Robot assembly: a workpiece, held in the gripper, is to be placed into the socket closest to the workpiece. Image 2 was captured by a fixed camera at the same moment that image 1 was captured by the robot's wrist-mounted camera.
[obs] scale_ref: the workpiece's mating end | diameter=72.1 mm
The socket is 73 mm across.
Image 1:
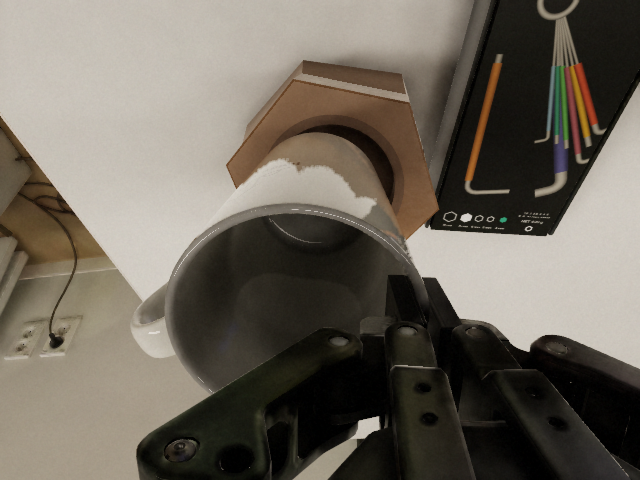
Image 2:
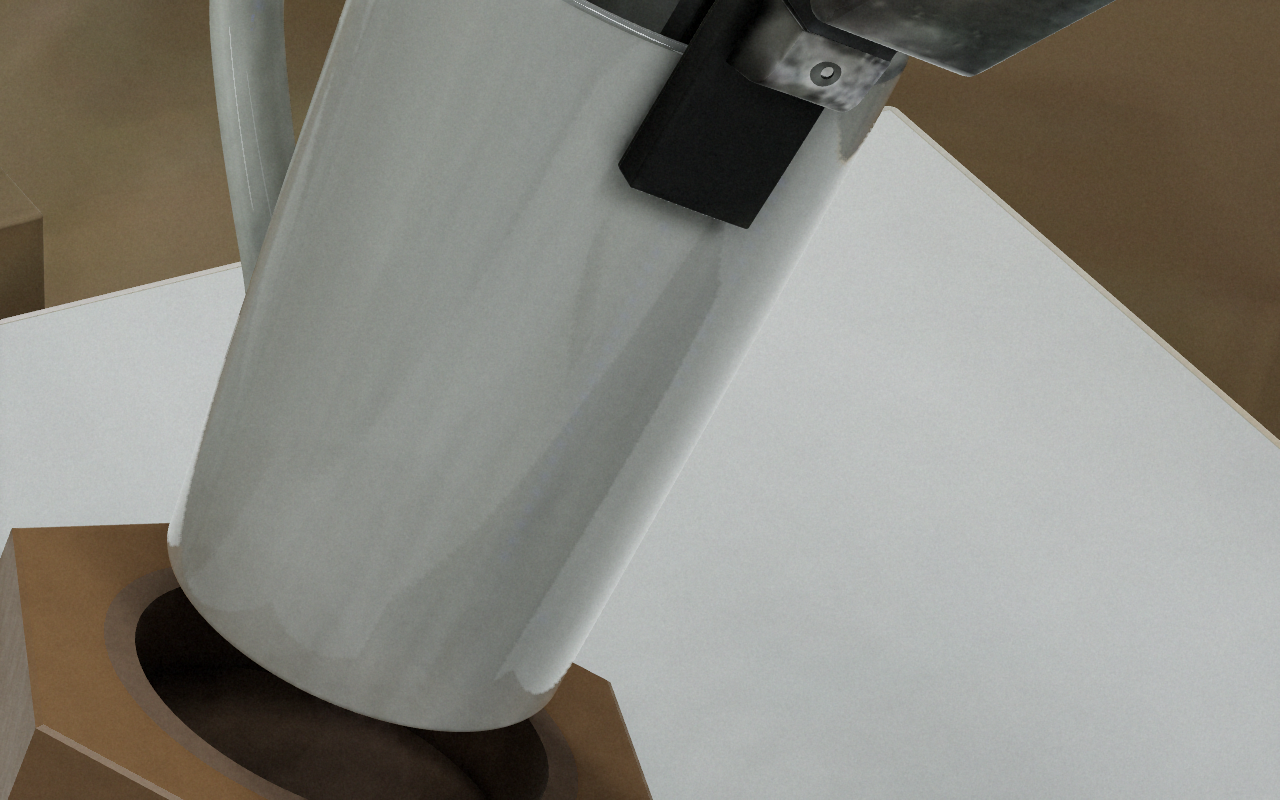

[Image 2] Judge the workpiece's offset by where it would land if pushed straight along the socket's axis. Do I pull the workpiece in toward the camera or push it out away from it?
Pull it in toward the camera, 6 mm.
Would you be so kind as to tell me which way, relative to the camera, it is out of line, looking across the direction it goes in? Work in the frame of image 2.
Away from the camera
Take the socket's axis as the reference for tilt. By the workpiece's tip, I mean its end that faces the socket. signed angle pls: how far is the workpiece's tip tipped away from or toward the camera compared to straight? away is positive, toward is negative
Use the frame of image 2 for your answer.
+3°
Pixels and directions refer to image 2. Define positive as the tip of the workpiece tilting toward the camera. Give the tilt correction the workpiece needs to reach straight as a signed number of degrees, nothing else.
3
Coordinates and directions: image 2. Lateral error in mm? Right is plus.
-3 mm
